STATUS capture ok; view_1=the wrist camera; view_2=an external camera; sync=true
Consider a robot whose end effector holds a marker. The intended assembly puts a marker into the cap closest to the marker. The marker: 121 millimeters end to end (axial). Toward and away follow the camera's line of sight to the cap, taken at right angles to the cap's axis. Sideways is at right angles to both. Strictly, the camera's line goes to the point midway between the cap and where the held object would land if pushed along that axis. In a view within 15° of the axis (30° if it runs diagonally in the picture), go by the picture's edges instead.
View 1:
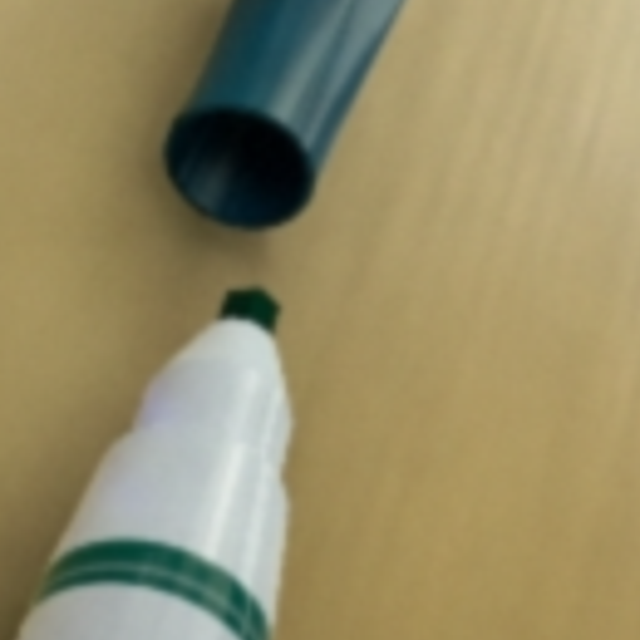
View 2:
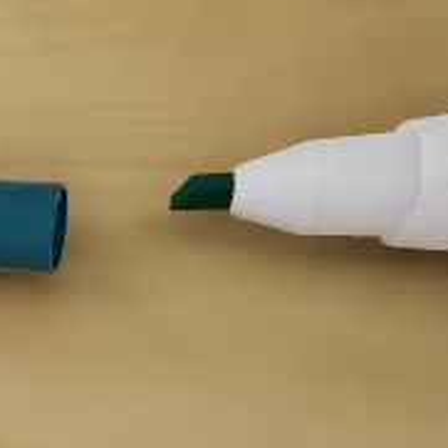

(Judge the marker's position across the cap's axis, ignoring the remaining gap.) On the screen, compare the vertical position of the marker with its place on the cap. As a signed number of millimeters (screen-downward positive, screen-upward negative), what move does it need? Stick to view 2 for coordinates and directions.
+5.4 mm
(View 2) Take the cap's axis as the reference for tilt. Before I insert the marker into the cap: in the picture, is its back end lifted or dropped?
Lifted
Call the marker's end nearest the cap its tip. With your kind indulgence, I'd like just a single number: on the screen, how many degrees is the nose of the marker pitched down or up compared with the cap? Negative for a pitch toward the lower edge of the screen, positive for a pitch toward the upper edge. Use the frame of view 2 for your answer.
-4.0°
